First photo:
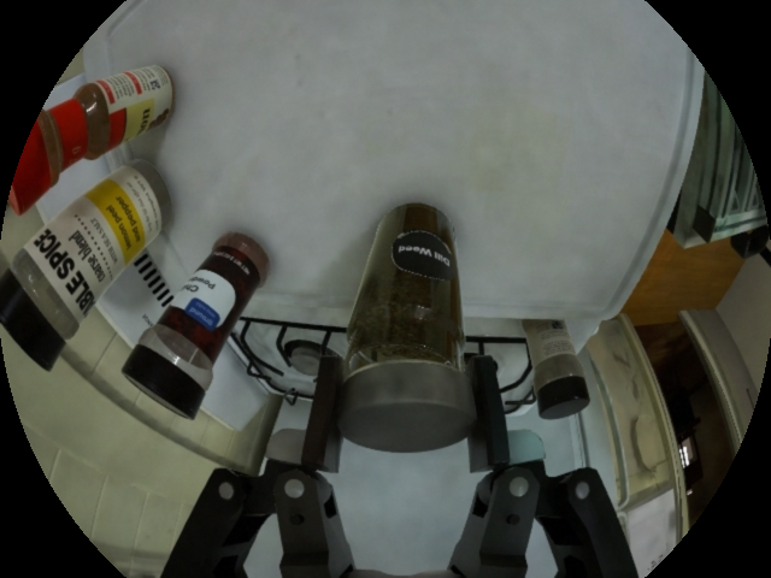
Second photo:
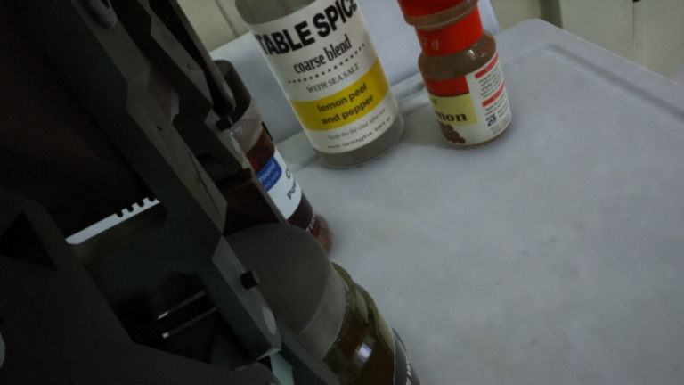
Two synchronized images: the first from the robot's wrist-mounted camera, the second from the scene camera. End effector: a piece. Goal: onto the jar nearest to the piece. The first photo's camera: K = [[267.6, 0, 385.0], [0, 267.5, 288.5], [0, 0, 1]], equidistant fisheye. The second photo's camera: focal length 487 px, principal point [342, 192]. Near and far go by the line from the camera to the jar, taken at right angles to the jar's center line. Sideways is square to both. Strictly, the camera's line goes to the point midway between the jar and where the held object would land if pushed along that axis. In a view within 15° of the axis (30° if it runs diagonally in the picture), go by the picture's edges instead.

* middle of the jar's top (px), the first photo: [401, 375]
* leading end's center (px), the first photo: [406, 397]
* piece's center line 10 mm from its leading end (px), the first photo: [406, 423]
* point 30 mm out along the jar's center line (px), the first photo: [389, 463]
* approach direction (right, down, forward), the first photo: [0.14, -0.68, 0.72]
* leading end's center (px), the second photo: [266, 315]
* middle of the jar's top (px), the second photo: [291, 312]
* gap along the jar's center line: 6 mm
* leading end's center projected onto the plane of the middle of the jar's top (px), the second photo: [275, 326]
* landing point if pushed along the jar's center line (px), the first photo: [407, 383]
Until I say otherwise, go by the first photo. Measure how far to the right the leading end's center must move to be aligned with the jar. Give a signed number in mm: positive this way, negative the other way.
-3
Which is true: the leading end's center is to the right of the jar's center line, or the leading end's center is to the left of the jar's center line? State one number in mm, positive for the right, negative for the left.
3
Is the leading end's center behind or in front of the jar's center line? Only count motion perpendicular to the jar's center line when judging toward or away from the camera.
behind
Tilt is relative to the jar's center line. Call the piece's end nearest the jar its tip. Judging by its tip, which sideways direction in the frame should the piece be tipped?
Right
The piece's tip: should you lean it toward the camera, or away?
toward
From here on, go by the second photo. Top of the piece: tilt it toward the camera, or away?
Away
